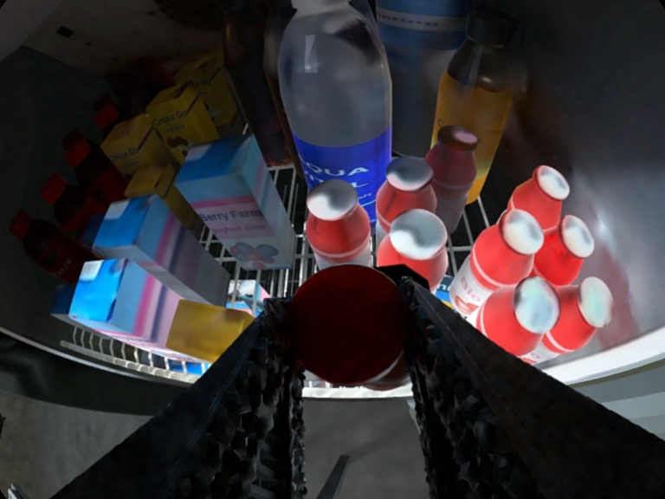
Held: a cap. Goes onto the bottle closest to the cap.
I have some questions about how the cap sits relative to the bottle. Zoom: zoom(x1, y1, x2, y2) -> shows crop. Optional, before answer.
zoom(160, 199, 460, 499)
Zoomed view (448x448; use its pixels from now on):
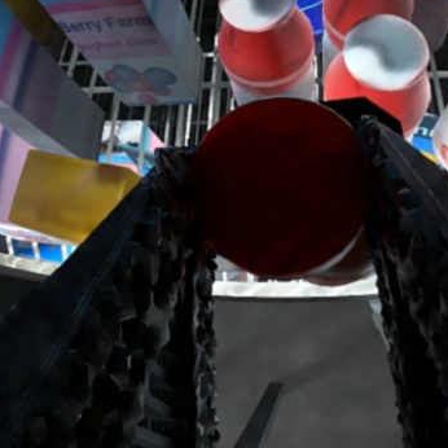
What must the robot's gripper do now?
Tilt the cap's tail end 3° away from the viewer, pivoting on its lower end. Move the cap 0.0123 m to the right and 0.0116 m away from the viewer. Then guide it straight on.
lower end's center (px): (285, 198)
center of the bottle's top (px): (349, 148)
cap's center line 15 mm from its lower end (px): (279, 182)
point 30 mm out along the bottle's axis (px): (363, 74)
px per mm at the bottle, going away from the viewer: 4.6
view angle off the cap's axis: 11°
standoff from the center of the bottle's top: 0.0037 m
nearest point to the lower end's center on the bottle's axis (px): (350, 141)
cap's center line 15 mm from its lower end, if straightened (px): (278, 176)
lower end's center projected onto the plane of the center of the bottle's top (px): (286, 203)
